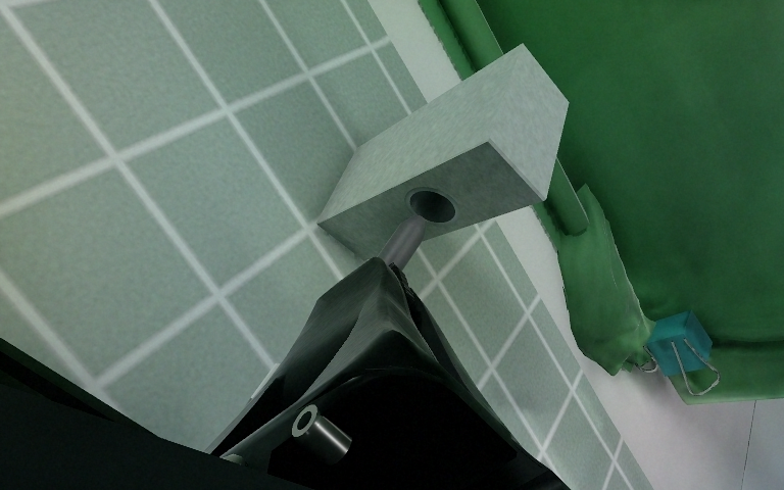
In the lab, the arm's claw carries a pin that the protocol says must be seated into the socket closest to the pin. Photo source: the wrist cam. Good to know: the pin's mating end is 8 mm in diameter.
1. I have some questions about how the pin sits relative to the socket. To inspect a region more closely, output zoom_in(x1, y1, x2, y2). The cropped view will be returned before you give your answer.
zoom_in(360, 140, 490, 270)
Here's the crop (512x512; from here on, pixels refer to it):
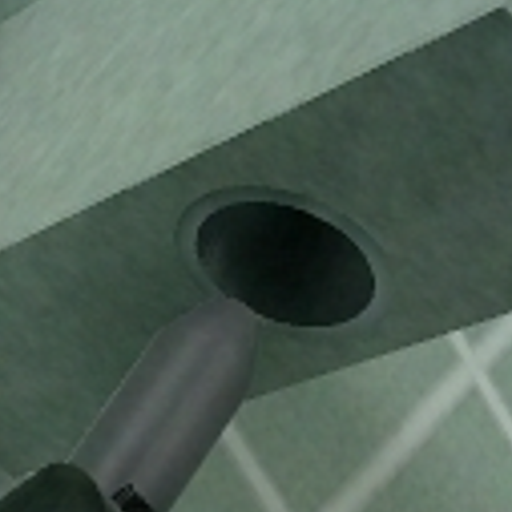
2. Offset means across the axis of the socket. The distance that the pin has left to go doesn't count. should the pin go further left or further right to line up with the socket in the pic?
further right
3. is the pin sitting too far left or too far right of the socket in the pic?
too far left
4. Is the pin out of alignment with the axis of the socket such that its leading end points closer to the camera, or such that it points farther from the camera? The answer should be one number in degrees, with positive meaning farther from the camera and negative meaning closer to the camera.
-8
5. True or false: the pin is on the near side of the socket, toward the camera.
False
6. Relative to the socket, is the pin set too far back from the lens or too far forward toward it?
Too far back from the lens, 2 mm.
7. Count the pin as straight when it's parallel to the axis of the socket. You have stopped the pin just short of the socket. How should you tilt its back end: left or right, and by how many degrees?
Right, 11°
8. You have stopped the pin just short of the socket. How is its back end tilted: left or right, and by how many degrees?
Left, 11°
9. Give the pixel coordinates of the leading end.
(238, 312)
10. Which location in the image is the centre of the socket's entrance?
(284, 266)
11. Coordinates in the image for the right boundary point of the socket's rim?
(371, 300)
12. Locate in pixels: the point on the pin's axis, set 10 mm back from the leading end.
(166, 415)
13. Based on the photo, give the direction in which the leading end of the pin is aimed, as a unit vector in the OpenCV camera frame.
[0.53, -0.76, 0.38]
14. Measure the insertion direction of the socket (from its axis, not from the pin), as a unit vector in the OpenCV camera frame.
[0.34, -0.79, 0.52]
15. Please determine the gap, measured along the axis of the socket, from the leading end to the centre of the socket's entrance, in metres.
0.004
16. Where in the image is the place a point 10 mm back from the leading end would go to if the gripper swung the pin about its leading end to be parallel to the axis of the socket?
(194, 419)
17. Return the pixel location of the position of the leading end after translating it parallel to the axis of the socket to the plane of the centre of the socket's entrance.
(255, 269)
